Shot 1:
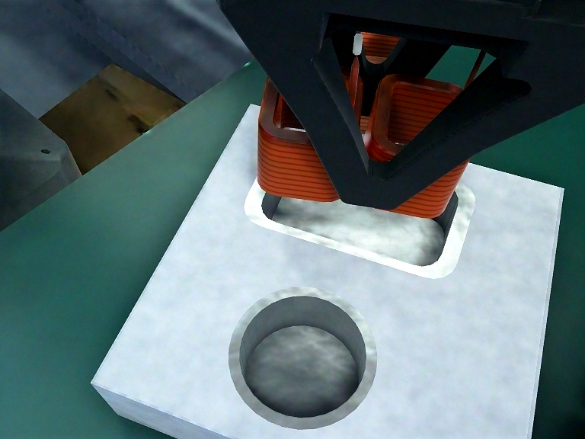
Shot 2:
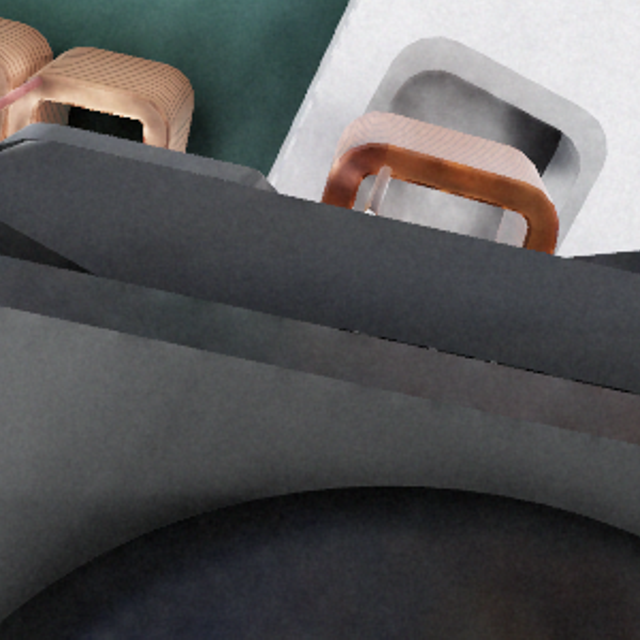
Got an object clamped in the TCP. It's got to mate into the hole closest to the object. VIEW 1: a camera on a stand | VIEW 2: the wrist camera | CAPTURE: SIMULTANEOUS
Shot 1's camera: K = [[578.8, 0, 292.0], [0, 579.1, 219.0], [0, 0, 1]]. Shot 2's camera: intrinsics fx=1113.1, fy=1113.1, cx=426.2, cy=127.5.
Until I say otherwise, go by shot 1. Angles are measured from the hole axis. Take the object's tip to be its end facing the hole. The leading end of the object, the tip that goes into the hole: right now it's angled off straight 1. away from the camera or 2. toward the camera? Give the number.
2

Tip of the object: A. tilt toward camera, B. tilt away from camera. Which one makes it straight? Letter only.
B

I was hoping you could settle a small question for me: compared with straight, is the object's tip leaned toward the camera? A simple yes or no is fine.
Yes

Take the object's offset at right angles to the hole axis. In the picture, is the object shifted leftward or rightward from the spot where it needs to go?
It's shifted leftward.

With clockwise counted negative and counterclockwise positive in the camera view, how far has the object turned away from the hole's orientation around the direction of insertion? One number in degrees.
+12.6°

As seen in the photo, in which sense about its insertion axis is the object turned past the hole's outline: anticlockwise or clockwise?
anticlockwise

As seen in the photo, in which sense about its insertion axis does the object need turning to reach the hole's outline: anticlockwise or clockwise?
clockwise

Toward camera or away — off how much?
2.7 mm away from the camera.

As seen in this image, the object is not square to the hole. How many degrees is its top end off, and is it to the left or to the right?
3.7 degrees, to the right
